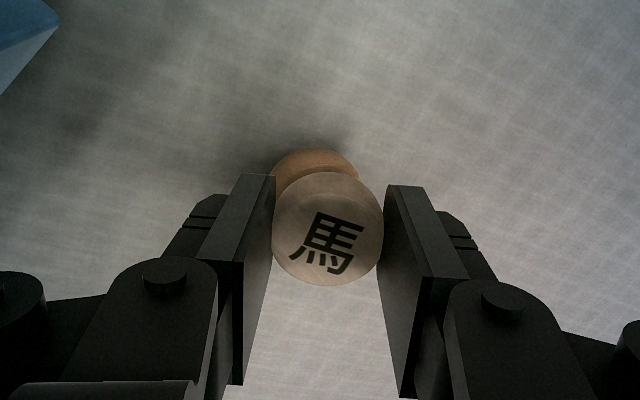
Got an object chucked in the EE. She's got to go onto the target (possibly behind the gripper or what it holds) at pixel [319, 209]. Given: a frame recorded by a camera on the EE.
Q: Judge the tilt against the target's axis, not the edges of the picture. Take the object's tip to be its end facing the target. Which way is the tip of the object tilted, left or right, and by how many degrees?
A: Right, 13 degrees
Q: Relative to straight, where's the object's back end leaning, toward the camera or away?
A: It's leaning toward the camera.
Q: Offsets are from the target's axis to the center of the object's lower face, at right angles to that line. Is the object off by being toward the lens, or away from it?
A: Toward the lens, 2.4 mm.
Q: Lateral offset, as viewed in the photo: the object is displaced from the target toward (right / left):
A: Right
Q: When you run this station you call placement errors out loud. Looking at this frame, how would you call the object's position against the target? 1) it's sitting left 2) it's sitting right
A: 2
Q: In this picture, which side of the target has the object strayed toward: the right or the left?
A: It has strayed toward the right.
